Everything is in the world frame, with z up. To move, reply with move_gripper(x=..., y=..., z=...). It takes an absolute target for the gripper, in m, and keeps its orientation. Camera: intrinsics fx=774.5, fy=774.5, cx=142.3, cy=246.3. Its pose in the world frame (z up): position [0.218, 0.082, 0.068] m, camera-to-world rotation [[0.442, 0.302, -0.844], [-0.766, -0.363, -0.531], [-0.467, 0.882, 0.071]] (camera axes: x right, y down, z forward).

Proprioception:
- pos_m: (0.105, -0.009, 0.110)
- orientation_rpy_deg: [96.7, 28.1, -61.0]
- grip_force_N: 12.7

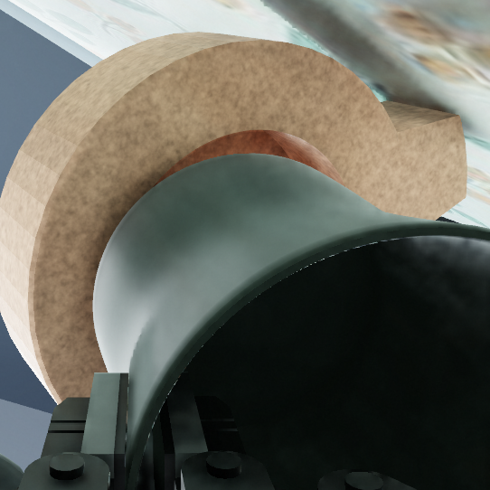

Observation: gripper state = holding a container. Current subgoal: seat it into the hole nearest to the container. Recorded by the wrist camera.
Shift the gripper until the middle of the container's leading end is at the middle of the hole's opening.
move_gripper(x=0.091, y=-0.017, z=0.103)
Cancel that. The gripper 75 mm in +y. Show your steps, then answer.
Now at (0.105, -0.009, 0.110)
Move by (0.000, 0.075, 0.000)
x: 0.105 + 0.000 = 0.105
y: -0.009 + 0.075 = 0.066
z: 0.110 + 0.000 = 0.110
Answer: move_gripper(x=0.105, y=0.066, z=0.110)
